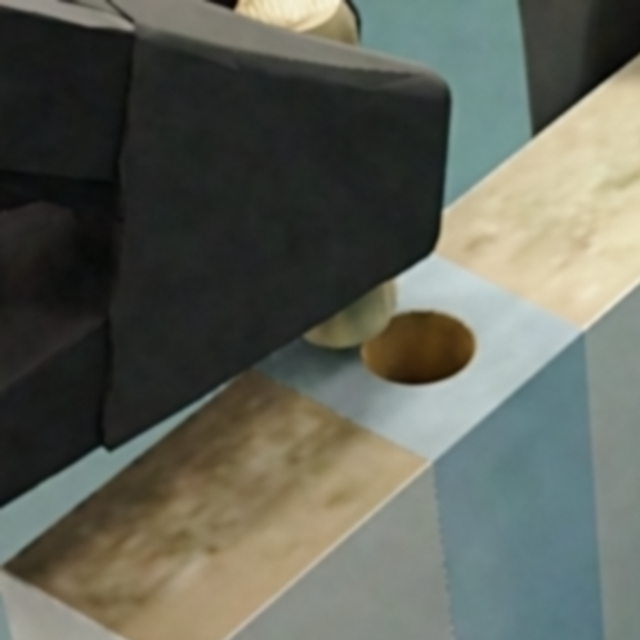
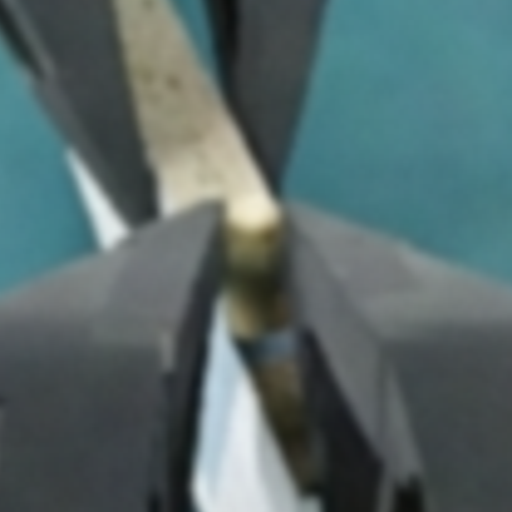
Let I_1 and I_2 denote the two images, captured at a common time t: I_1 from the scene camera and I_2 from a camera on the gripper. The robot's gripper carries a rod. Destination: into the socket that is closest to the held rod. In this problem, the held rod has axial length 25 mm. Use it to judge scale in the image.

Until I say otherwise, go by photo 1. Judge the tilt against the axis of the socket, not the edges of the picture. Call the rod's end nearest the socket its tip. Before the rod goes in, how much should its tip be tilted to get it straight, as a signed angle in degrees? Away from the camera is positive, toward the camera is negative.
+3°

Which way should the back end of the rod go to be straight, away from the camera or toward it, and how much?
Toward the camera, 3 degrees.

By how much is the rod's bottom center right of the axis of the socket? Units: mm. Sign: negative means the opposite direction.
-5

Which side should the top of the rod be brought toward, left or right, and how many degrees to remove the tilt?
Right, 3°

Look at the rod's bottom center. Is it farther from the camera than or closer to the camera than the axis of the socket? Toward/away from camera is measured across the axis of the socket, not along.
farther

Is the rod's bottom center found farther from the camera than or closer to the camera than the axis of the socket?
farther

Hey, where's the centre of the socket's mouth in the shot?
(419, 347)

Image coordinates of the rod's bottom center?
(343, 318)

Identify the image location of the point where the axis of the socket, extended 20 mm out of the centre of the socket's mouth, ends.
(397, 110)

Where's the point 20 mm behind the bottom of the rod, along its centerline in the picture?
(299, 70)

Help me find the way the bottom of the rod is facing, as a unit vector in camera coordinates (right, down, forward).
[0.02, 0.72, 0.69]

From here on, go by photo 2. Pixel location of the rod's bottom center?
(248, 322)

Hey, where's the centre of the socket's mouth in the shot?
(272, 311)

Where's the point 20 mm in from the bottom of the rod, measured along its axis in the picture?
(252, 236)

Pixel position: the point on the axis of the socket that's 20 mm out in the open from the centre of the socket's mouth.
(288, 224)

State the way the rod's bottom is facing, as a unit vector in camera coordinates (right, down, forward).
[0.04, 0.64, 0.77]

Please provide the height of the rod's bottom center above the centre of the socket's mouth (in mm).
2 mm

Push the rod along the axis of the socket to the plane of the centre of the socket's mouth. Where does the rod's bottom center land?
(247, 329)

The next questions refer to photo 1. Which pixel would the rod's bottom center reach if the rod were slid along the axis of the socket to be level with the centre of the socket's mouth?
(345, 336)

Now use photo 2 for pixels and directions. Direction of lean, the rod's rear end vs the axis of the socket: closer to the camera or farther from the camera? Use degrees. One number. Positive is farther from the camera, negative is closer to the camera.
-2

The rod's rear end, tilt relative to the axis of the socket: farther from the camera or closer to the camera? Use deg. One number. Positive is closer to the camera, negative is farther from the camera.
2
